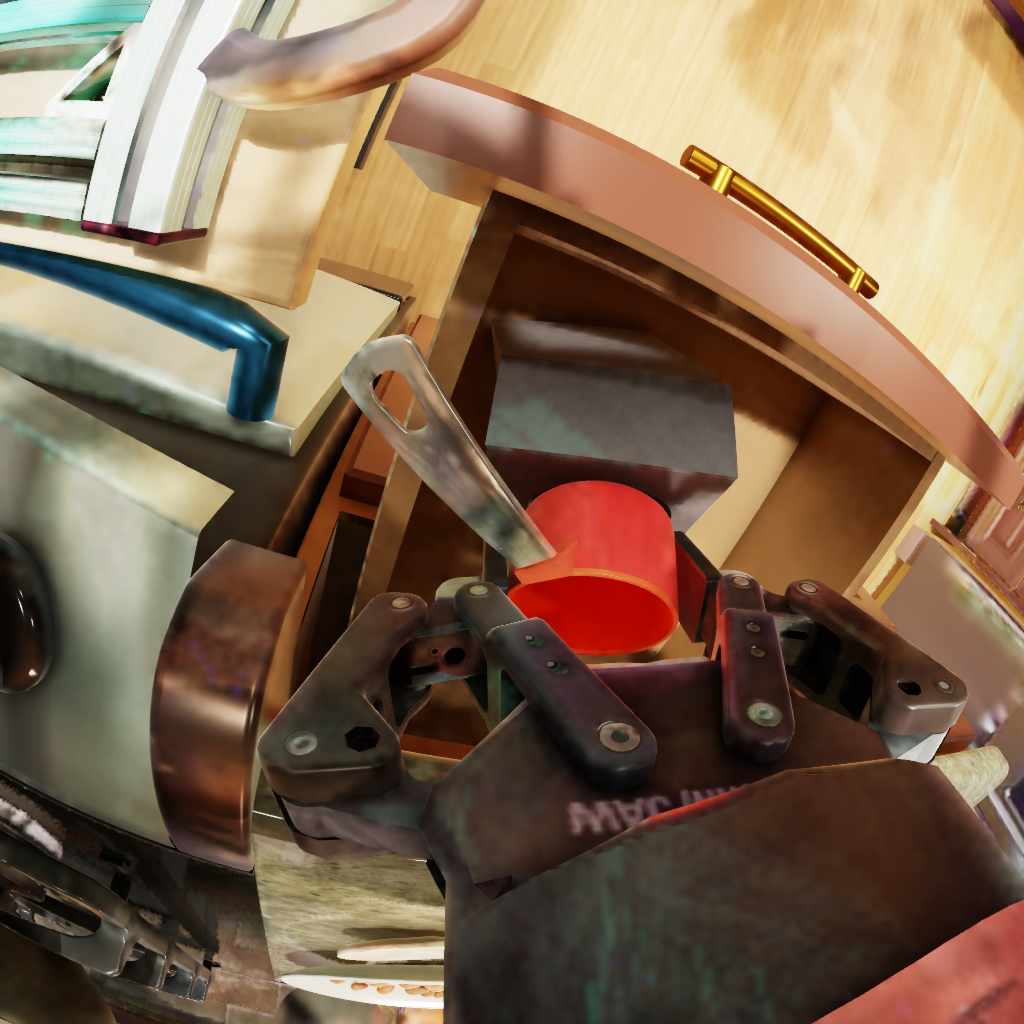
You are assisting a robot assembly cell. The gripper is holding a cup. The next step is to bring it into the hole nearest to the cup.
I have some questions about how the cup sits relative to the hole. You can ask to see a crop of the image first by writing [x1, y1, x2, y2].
[420, 320, 770, 670]
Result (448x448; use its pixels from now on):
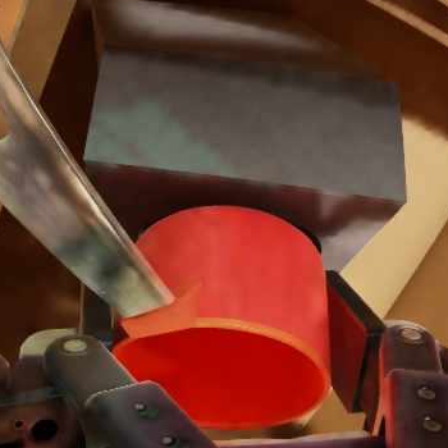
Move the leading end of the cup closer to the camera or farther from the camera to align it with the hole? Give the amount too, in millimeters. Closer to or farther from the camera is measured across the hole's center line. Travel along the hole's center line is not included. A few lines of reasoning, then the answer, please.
Leading end at (227, 264), hole at (229, 247)
Gap along the axis ≈ 11.3 mm
Pushed straight in, it lands at (230, 225)
Its miss has a component of 22.2 px closer to the camera
Scale that way ≈ 1.33 px/mm
Offset = 22.2 / 1.33 = 16.7 mm
Answer: farther, 16.7 mm
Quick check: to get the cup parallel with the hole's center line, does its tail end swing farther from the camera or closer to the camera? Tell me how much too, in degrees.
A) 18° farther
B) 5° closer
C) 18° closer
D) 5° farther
A
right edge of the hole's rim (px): (320, 254)
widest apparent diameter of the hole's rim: 183 px
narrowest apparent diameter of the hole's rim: 67 px
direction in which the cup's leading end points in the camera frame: [0.17, -0.77, 0.61]
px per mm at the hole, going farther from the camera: 1.2
